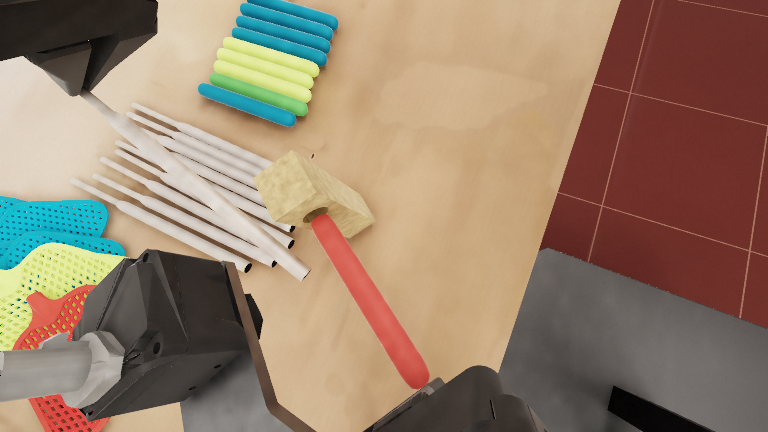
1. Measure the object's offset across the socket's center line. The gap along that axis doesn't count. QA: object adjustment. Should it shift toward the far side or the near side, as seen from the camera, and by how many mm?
Near side, 5.5 mm
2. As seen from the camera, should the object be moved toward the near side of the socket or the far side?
near
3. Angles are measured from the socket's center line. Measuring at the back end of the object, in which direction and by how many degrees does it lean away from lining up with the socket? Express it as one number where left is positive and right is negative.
-3°
